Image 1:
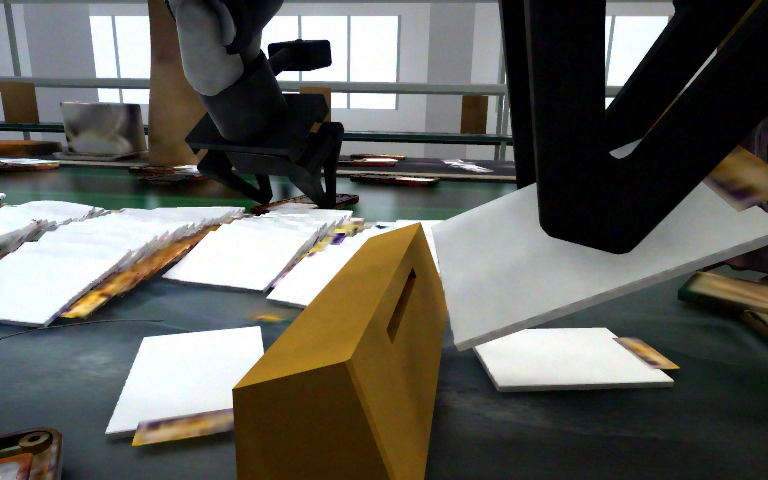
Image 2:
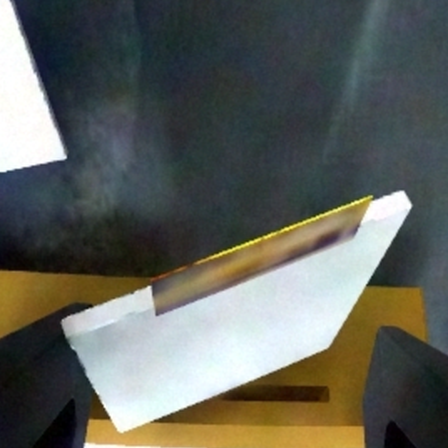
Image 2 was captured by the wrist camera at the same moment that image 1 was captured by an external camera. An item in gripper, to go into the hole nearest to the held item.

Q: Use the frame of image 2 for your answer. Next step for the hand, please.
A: Tilt the item's tail end 6 degrees away from the camera, pivoting on its leading end. Roll it 24 degrees clockwise, as seen from its tail end. Shift the item 1.9 mm away from the camera. Then push it straight in.

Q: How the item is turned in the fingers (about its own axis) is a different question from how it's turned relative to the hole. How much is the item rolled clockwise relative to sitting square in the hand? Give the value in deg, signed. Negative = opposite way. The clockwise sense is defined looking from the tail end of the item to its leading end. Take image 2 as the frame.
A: -27
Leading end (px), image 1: [441, 280]
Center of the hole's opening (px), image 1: [404, 298]
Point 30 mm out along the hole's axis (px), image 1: [534, 263]
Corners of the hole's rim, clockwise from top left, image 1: [412, 266], [416, 277], [391, 345], [386, 329]
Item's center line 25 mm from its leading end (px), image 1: [549, 238]
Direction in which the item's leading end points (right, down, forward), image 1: [-0.89, 0.38, 0.25]
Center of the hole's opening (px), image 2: [221, 392]
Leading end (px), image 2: [224, 385]
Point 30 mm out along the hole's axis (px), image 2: [233, 332]
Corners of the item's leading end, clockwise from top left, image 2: [114, 421], [323, 337], [328, 348], [119, 433]
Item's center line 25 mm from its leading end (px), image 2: [233, 347]
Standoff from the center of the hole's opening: 9.6 mm
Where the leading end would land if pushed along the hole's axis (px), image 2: [221, 401]
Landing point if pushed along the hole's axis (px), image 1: [401, 291]

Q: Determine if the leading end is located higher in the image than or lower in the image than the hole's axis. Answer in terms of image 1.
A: Higher

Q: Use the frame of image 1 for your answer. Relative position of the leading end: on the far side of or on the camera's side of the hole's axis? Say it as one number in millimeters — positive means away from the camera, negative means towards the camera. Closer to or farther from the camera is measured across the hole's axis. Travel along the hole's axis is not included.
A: -0.5
